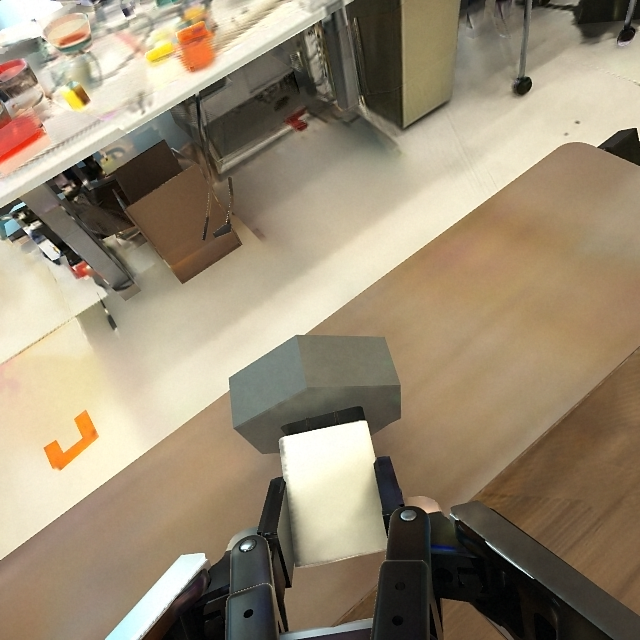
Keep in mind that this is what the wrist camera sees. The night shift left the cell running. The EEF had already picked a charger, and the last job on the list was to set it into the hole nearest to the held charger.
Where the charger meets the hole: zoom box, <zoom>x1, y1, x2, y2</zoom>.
<zoom>180, 360, 460, 640</zoom>
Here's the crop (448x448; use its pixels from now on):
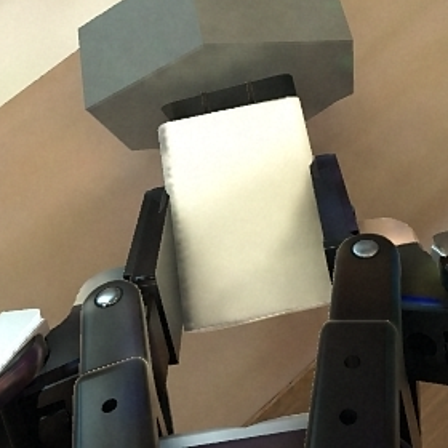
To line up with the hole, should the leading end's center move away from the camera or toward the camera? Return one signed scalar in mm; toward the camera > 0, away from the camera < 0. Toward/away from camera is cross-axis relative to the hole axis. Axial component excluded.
-12.4
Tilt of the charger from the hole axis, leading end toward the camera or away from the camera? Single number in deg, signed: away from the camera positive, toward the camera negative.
-3
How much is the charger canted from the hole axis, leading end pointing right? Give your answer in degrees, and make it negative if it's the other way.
1
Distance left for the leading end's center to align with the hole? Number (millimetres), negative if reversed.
-0.5
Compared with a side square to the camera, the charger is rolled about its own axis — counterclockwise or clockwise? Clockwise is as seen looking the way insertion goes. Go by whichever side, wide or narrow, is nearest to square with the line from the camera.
Counterclockwise
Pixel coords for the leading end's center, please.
(226, 89)
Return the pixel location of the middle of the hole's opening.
(231, 102)
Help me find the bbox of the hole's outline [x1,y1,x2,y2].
[158, 71, 297, 129]
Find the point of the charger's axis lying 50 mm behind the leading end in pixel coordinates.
(263, 286)
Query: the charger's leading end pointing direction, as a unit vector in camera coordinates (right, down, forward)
[-0.18, -0.84, 0.51]
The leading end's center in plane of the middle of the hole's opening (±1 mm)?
Yes
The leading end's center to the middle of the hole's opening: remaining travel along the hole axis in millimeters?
0.4 mm
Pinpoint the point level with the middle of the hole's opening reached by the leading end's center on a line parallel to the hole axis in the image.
(226, 87)
